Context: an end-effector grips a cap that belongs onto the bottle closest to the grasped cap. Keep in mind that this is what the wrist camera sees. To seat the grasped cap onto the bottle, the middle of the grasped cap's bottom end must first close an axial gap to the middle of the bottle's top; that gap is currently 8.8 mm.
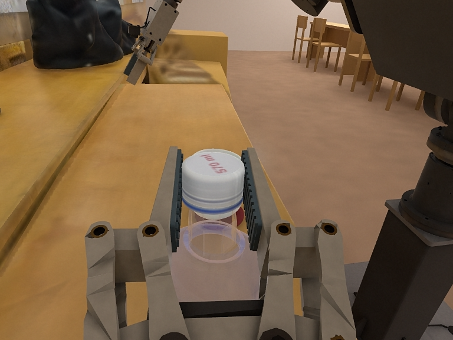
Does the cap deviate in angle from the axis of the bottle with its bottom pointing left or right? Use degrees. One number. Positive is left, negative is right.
+1
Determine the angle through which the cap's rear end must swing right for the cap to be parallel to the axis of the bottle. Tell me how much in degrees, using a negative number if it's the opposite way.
-1
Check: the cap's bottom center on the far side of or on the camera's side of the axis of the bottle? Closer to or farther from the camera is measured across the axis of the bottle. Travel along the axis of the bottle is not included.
Far side
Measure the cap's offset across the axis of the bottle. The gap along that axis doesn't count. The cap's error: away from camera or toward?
Away from the camera.
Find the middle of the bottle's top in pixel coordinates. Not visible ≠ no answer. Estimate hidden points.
(212,215)
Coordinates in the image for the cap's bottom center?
(212,197)
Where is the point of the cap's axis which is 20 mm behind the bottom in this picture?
(213,164)
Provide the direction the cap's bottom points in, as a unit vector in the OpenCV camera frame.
[-0.04, 0.89, 0.45]
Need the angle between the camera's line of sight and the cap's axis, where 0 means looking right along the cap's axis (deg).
58 deg
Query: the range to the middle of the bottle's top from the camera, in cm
16.8 cm
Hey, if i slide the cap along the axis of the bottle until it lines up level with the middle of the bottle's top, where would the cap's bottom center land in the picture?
(212,210)
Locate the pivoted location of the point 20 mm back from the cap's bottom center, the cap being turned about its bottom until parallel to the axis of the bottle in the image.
(212,165)
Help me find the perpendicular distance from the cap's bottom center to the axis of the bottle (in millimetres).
5.0 mm
